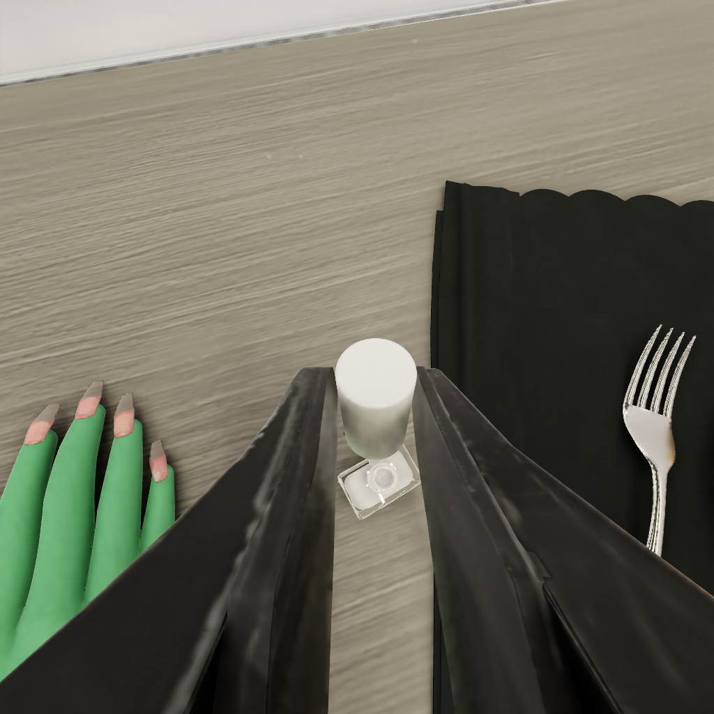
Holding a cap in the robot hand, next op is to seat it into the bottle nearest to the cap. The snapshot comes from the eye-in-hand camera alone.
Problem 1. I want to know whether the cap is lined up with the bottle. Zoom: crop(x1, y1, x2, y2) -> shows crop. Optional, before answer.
crop(300, 430, 400, 530)
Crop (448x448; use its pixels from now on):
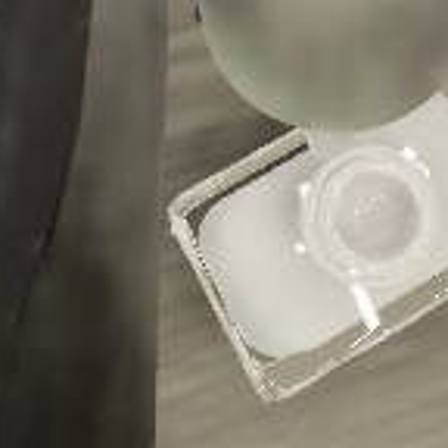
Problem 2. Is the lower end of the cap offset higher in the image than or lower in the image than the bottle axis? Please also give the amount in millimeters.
4.3 mm higher
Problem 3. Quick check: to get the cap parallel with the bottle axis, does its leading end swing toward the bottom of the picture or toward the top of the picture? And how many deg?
14.1° up
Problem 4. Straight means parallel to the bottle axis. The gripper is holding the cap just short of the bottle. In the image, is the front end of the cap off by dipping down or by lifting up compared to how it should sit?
down
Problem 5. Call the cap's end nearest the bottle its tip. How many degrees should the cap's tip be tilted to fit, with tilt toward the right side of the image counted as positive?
-4.2°
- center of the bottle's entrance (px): (376, 215)
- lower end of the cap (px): (333, 144)
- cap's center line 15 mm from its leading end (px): (334, 72)
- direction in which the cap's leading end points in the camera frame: [0.04, 0.55, 0.84]
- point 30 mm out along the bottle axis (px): (423, 207)
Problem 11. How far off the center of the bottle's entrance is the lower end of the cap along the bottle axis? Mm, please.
Unclear when looking along the axis: about 23 to 40 mm. A look from the side would help.
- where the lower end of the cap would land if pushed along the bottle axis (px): (308, 162)
